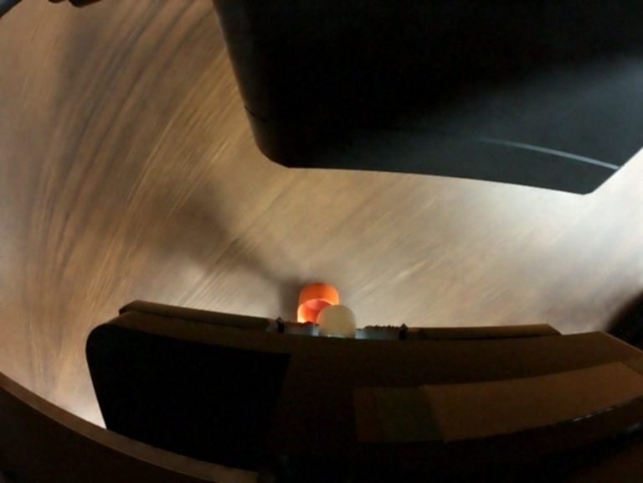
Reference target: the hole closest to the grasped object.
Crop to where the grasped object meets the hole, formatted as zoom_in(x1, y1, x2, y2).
zoom_in(290, 250, 430, 390)
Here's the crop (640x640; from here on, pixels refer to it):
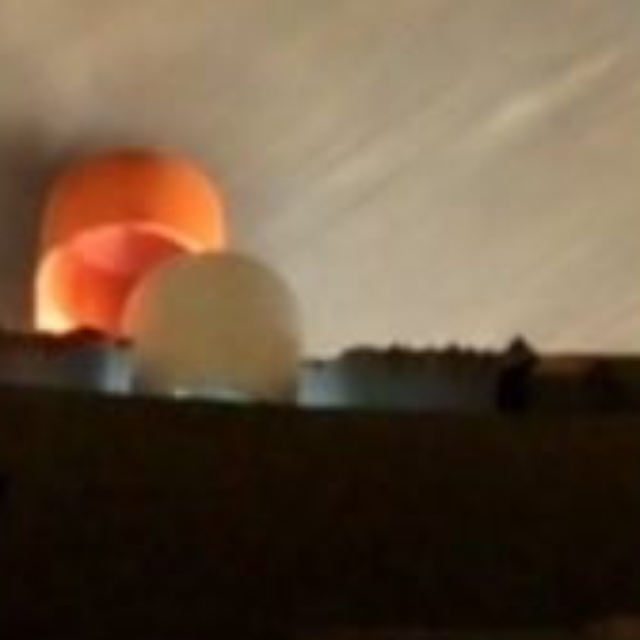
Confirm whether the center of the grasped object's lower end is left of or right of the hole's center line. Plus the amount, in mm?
8 mm right
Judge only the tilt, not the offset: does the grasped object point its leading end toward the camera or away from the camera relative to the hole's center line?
Away
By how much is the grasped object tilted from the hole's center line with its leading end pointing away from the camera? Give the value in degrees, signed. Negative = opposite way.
14
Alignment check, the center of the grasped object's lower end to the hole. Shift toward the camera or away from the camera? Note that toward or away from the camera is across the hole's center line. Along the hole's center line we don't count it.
Away
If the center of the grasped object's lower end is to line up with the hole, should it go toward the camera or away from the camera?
Away
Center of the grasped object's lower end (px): [212, 325]
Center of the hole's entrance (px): [129, 288]
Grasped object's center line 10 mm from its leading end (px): [211, 388]
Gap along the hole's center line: 13 mm
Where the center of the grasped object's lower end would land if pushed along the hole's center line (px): [210, 227]
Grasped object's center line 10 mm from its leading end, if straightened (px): [214, 411]
